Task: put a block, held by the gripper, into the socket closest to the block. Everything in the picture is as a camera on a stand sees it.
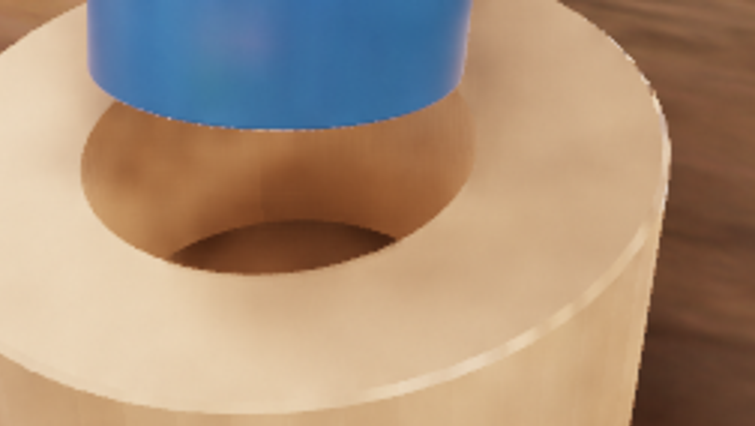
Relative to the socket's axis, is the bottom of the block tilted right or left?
Left

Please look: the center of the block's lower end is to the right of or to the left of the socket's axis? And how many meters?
Right, 0.0002 m

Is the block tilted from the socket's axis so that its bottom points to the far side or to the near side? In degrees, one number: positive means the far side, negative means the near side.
-15

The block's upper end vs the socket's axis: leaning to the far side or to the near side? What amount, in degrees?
Far side, 15°

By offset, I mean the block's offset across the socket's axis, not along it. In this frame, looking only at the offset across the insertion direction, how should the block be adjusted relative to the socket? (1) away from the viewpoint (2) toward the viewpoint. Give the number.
2
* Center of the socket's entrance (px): (275, 147)
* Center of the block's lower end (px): (273, 66)
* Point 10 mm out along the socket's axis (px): (269, 37)
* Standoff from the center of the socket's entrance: 0.0064 m
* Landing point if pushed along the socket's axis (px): (276, 135)
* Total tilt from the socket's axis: 16°
